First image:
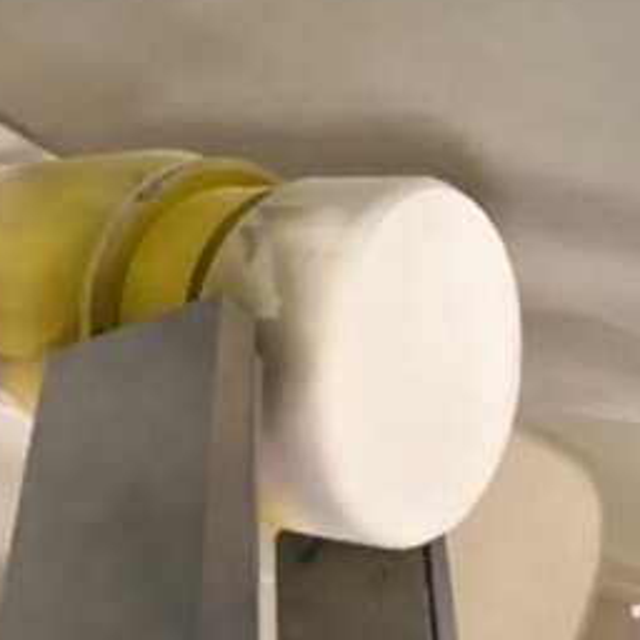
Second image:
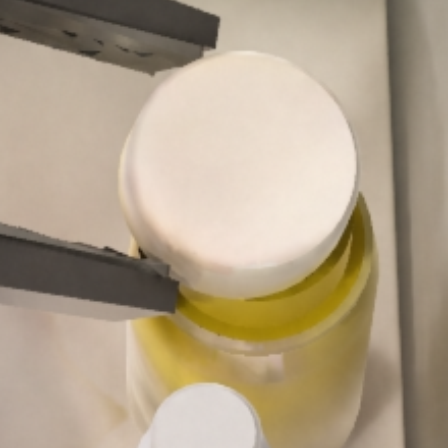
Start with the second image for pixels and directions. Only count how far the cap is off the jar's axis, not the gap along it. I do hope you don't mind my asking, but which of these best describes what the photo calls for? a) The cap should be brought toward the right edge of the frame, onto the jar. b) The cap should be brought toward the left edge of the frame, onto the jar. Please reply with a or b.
a

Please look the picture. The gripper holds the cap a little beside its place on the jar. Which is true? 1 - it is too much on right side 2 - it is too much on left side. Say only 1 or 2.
2

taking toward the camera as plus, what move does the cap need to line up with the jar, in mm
+1.2 mm

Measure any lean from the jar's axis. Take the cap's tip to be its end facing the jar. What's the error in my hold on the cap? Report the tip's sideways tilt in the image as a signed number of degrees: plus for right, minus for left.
-5.9°

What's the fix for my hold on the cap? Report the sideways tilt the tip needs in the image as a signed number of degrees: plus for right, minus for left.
5.9°

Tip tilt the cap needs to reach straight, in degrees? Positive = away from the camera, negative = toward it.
-7.1°
